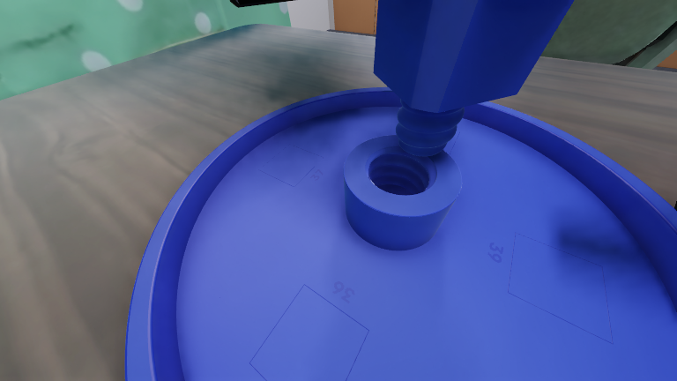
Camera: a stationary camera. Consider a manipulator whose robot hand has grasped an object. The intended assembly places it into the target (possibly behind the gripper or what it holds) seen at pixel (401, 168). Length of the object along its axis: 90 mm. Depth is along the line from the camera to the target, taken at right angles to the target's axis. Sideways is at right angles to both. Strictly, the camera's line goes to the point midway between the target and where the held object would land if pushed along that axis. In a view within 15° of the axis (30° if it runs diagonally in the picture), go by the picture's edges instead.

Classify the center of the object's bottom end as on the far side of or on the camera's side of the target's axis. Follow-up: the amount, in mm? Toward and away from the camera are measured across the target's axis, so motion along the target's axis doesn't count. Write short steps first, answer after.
Lower end at [419, 144], target at [401, 168]
Gap along the axis ≈ 0.7 mm
Pushed straight in, it lands at [419, 146]
Its miss has a component of 25.8 px away from the camera
Scale that way ≈ 1.63 px/mm
Offset = 25.8 / 1.63 = 15.8 mm
Final answer: far side, 15.8 mm
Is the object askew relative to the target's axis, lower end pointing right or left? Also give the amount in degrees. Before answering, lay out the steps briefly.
Lower end at [419, 144]
30 mm back along its center line: [444, 65]
If it were straight, that would be at [443, 65]
The difference has a component of 1.2 px right
At about 3.51 px/mm, that's 1.2 / 3.51 = 0.3 mm
Its tail end leans asin(0.3 / 30) = 1° that way, so its lower end points left
Final answer: left, 1 degree
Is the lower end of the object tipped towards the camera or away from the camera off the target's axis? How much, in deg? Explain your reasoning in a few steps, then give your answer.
If it were straight, the object would be seen about 54° from end-on
It's seen about 54° from end-on
Its tail end leans 54 - 54 = 0°
Final answer: 0 degrees
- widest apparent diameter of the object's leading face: 45 px
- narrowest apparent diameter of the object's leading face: 26 px
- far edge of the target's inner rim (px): [407, 148]
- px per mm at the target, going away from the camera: 1.8
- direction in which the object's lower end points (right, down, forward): [0.05, 0.64, 0.77]
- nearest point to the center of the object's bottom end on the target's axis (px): [401, 167]
